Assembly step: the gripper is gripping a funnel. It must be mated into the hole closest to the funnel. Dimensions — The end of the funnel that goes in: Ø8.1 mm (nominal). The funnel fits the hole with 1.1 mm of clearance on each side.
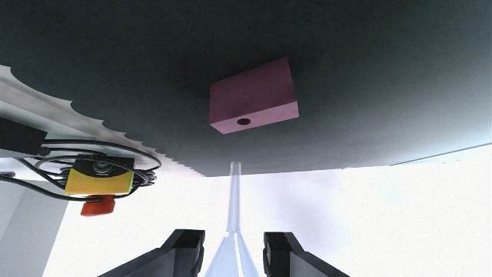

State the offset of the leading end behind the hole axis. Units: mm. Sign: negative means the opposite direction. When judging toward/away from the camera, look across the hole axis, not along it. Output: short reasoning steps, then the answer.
Leading end at (235, 162), hole at (243, 121)
Gap along the axis ≈ 31.7 mm
Pushed straight in, it lands at (234, 118)
Its miss has a component of 3.4 px toward the viewer
Scale that way ≈ 0.67 px/mm
Offset = 3.4 / 0.67 = 5.1 mm
=> -5.1
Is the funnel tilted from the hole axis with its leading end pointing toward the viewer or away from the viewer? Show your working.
If it were straight, the funnel would be seen about 77° from end-on
It's seen about 68° from end-on
Its rear end leans 77 - 68 = 9° toward the viewer, so its leading end points away from the viewer
=> Away
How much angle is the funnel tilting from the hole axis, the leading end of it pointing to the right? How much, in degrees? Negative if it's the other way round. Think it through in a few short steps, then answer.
Leading end at (235, 162)
50 mm back along its center line: (232, 267)
If it were straight, that would be at (239, 261)
The difference has a component of 6.2 px to the left
At about 2.1 px/mm, that's 6.2 / 2.1 = 3.0 mm
Its rear end leans asin(3.0 / 50) = 3° that way, so its leading end points to the right
=> 3
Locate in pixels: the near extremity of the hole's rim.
(243, 118)
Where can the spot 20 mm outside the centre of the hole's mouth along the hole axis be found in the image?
(245, 147)
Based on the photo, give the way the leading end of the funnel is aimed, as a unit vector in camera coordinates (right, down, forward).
[0.00, -0.85, 0.53]
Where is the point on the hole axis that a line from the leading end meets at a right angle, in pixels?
(246, 164)
